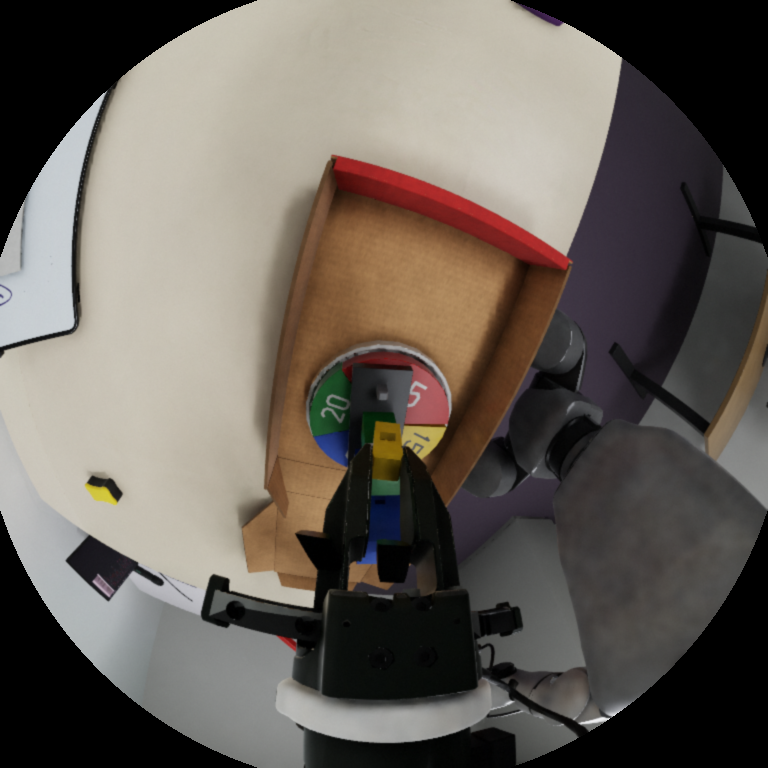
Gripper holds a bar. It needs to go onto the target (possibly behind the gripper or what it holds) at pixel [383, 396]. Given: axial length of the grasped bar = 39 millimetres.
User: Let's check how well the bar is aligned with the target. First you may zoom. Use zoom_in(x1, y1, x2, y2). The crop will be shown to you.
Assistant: zoom_in(320, 360, 440, 480)
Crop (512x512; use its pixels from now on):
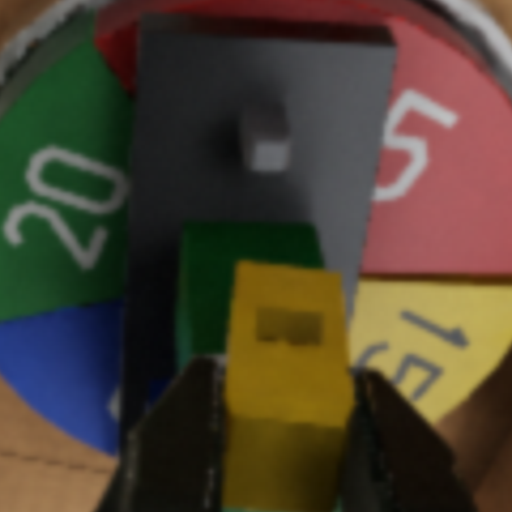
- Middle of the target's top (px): [269, 157]
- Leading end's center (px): [283, 312]
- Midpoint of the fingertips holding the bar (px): [285, 373]
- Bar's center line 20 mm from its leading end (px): [282, 383]
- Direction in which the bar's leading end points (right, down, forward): [0.01, -0.26, 0.96]
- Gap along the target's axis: 24.2 mm
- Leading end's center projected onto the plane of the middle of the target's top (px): [266, 216]
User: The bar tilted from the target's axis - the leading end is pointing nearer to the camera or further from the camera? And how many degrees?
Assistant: Further, 13°
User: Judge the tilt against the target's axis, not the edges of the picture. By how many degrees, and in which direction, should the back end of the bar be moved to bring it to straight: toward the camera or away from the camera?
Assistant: 13°, away from the camera
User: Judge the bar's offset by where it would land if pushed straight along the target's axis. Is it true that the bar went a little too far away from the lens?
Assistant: Yes
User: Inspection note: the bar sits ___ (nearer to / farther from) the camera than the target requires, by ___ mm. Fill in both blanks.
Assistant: Farther from, 10.2 mm
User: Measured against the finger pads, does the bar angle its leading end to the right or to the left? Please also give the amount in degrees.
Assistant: Right, 3°
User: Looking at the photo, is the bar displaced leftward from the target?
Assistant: Yes
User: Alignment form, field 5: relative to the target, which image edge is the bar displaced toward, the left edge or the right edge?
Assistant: Left edge
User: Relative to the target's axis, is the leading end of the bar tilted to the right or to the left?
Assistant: Right
